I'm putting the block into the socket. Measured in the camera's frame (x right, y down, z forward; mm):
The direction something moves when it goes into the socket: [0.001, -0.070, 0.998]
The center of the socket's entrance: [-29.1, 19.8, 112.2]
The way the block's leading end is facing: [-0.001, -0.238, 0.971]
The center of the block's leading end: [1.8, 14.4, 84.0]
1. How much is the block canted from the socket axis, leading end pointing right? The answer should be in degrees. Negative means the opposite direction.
0
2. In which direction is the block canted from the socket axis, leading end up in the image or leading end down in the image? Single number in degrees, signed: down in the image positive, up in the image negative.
-10
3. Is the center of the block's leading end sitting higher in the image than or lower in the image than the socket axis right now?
higher
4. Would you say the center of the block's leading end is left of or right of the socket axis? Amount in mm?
right, 30.9 mm
